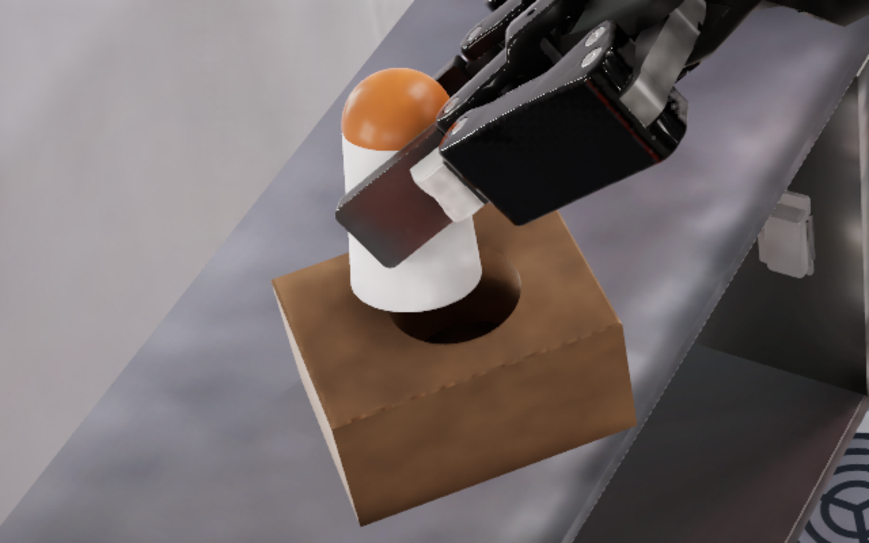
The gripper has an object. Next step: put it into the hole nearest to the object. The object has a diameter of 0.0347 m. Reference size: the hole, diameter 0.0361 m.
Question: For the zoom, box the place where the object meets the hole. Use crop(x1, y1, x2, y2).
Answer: crop(230, 0, 650, 420)
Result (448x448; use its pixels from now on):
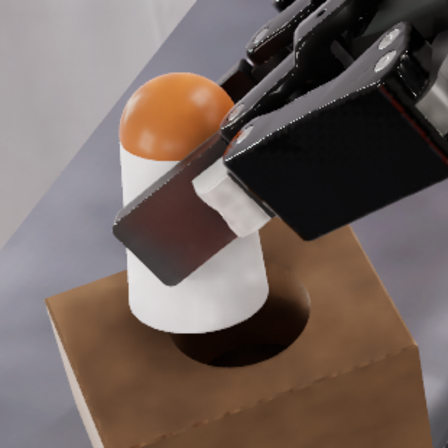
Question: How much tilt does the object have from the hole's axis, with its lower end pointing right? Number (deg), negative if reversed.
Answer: -6
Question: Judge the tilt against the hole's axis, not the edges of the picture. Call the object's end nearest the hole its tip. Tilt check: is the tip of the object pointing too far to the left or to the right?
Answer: left
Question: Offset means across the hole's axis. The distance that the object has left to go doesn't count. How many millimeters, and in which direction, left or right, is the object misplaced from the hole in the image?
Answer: 8.7 mm, left
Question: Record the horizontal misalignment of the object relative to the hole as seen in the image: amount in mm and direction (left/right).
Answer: 8.7 mm left
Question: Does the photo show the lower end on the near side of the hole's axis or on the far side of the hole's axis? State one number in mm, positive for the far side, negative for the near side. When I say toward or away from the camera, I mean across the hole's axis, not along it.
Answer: 3.5
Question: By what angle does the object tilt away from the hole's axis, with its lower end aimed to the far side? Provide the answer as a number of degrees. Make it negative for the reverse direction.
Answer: -15
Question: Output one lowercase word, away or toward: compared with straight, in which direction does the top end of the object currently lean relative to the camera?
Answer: away
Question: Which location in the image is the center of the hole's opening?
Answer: (238, 313)
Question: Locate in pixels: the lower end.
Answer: (199, 297)
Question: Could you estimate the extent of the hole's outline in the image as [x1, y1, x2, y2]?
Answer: [167, 260, 309, 367]
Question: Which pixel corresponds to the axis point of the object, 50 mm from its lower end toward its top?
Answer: (178, 117)
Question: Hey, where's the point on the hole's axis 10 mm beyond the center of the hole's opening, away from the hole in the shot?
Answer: (232, 285)
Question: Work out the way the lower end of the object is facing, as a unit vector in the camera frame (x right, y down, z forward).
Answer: [0.09, 0.86, 0.51]
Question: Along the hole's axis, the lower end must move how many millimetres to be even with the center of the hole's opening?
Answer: 4.9 mm
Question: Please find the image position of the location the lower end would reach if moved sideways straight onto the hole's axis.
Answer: (235, 299)
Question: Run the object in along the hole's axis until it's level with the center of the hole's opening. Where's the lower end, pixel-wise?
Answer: (202, 311)
